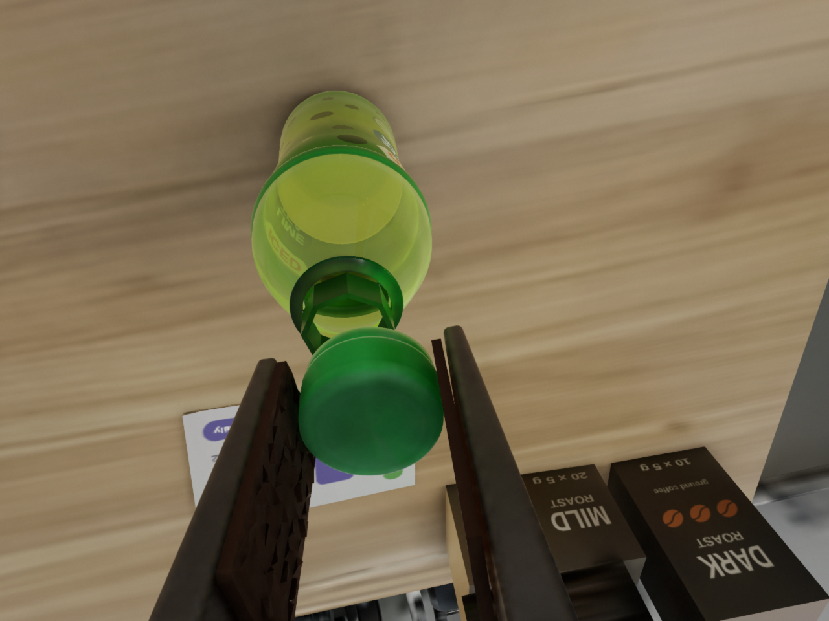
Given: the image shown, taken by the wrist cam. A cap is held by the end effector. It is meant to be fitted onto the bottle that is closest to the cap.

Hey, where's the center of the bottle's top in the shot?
(348, 333)

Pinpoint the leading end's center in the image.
(371, 380)

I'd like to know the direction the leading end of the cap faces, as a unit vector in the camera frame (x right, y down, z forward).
[-0.08, -0.52, 0.85]

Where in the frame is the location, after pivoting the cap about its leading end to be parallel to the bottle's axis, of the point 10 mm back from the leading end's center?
(374, 411)

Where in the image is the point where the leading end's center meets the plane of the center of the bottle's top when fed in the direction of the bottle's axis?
(365, 324)

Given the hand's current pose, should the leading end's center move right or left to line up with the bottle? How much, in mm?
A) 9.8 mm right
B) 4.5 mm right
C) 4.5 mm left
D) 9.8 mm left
C

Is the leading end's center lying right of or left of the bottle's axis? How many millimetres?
4.5 mm right

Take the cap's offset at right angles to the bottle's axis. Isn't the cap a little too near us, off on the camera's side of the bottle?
Yes

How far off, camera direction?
2.4 mm too close to the camera.
